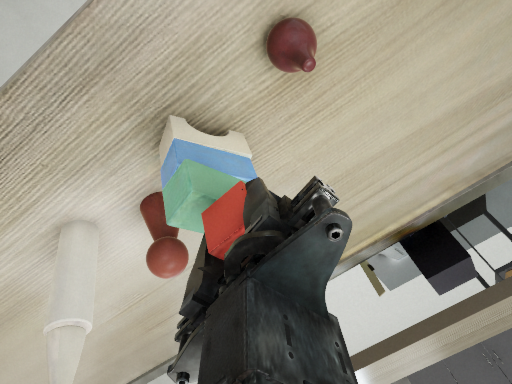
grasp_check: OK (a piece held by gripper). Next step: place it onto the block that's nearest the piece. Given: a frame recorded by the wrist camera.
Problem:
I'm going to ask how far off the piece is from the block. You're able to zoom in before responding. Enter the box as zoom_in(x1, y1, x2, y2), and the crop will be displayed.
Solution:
zoom_in(120, 70, 350, 300)
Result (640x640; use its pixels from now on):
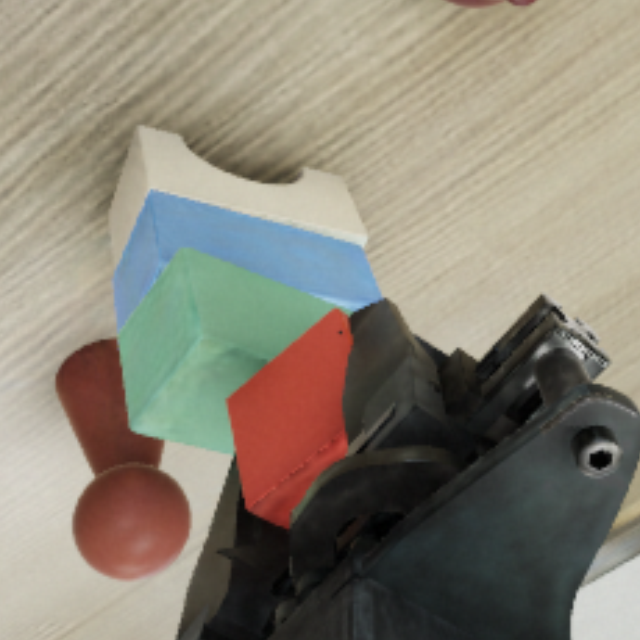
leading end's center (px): (329, 386)
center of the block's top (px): (282, 420)
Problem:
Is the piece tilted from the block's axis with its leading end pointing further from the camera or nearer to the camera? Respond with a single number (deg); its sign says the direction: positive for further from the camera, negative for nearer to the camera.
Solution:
7.2
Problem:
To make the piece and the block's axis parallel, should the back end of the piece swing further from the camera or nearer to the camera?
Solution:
further
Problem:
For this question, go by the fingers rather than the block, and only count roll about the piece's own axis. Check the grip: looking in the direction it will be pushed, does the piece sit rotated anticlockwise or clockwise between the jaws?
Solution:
It sits rotated clockwise between the jaws.
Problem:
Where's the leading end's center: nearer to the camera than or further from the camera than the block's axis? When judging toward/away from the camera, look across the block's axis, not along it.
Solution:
nearer
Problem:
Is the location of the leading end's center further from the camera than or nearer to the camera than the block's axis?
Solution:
nearer
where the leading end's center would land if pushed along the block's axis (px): (323, 368)
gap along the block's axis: 5.2 mm
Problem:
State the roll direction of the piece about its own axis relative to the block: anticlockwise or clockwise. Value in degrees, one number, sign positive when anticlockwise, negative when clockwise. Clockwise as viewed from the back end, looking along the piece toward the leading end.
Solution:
-11.2
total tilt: 7.3 deg
